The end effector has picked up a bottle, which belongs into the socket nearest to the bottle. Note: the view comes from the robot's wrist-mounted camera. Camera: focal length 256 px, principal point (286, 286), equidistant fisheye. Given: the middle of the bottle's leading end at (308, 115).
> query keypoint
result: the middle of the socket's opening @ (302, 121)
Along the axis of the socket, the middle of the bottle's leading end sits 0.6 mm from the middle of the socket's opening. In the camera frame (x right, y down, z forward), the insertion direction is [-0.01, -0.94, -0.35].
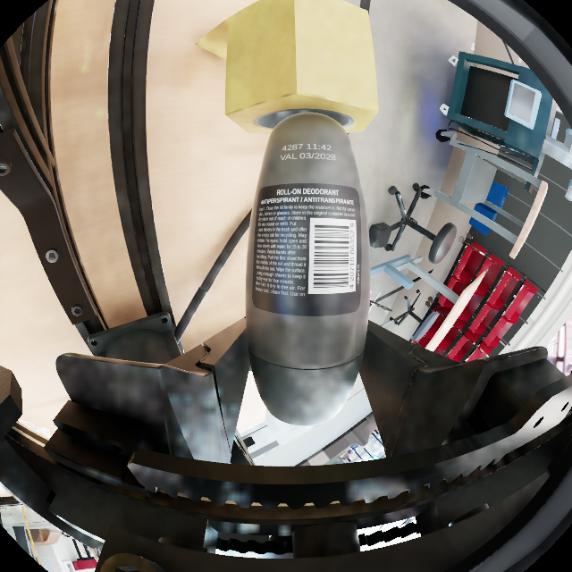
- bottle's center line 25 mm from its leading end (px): (308, 179)
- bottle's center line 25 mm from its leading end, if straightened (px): (309, 180)
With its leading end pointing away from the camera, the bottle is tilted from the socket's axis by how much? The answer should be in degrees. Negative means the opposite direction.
9
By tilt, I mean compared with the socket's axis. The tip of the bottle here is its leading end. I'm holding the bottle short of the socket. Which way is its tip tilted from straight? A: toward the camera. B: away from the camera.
B
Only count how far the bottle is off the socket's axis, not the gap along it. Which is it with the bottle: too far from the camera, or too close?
Too close to the camera, 9.8 mm.
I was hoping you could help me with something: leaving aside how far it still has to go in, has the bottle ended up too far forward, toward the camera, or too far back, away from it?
forward
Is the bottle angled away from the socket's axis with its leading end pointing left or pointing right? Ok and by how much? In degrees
0°
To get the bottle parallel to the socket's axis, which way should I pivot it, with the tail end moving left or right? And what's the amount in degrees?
0°
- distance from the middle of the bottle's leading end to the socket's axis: 10.0 mm
